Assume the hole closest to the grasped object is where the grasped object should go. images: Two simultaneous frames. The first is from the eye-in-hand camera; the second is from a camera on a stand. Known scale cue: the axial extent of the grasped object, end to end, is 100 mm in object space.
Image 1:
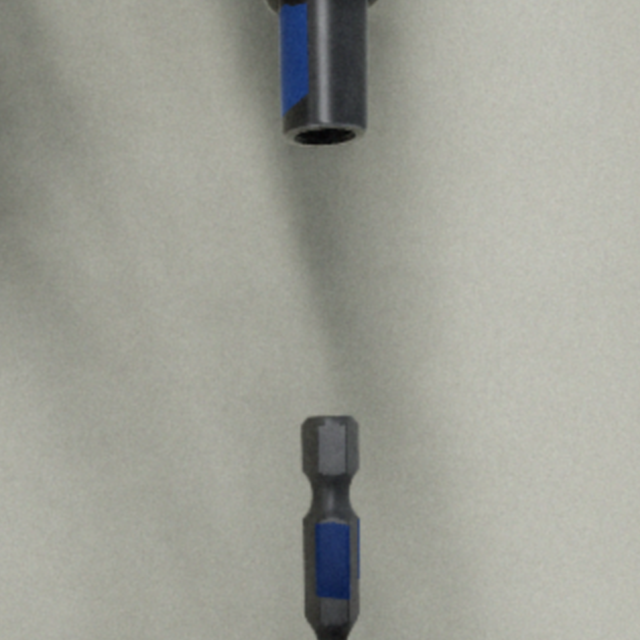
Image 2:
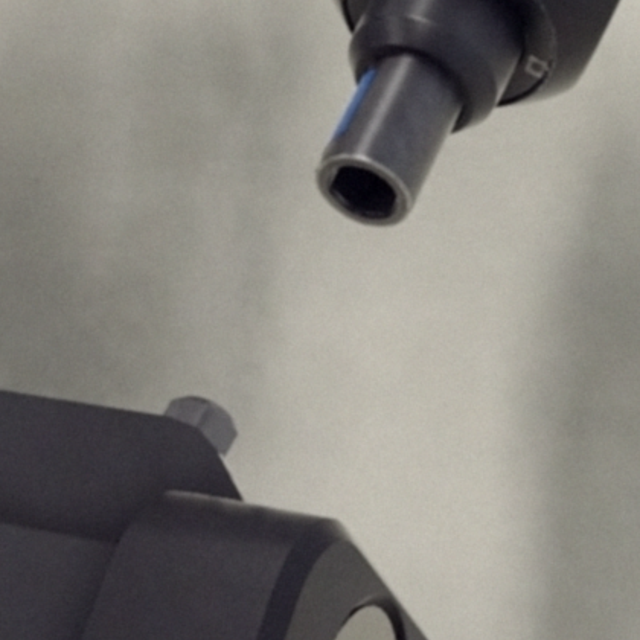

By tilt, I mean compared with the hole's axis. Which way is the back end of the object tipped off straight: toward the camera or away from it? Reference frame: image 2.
The back end is tipped toward the camera.
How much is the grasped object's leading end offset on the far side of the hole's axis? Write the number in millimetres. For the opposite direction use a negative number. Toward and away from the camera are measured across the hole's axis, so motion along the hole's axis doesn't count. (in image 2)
-5.1
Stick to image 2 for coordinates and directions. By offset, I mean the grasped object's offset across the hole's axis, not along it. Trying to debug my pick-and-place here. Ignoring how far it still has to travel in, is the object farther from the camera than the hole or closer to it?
Closer
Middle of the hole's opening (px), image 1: (324, 137)
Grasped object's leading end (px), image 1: (329, 415)
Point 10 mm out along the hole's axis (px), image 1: (325, 226)
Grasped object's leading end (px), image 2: (206, 416)
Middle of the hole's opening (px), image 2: (362, 192)
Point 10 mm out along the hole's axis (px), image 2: (324, 268)
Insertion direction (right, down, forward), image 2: [0.32, -0.71, 0.63]
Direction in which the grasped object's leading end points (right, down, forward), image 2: [0.34, -0.67, 0.67]
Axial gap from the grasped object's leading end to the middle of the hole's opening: 32.5 mm
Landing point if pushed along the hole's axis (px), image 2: (346, 148)
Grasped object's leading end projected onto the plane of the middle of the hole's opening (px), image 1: (327, 123)
